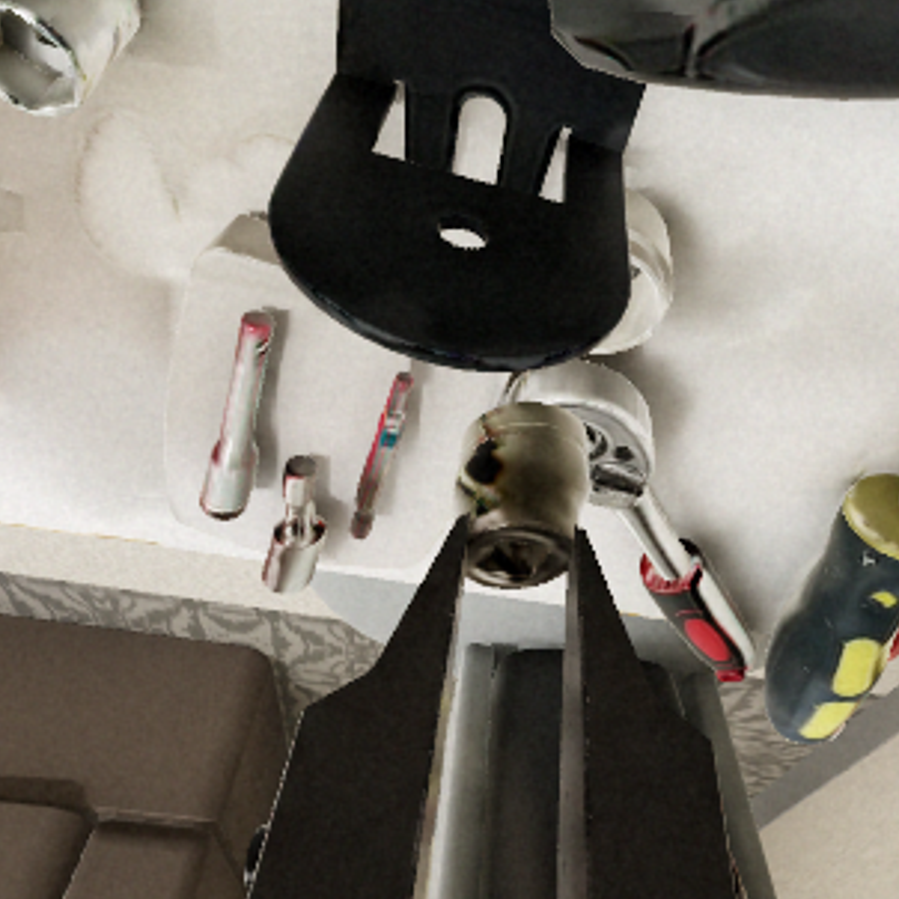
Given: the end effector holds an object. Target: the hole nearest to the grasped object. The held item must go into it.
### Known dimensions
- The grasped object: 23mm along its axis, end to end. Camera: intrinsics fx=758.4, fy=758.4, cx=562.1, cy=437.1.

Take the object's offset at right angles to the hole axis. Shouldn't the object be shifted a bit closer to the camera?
Yes

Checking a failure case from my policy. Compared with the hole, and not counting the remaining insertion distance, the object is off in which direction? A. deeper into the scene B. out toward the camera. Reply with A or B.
A
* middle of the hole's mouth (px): (598, 303)
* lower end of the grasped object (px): (524, 441)
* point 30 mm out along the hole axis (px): (598, 429)
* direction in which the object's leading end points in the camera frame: [0.02, -0.74, 0.67]
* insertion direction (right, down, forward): [0.04, -0.75, 0.67]
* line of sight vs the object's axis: 48.1°
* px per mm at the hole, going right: 5.7
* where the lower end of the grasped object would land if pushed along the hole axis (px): (535, 321)
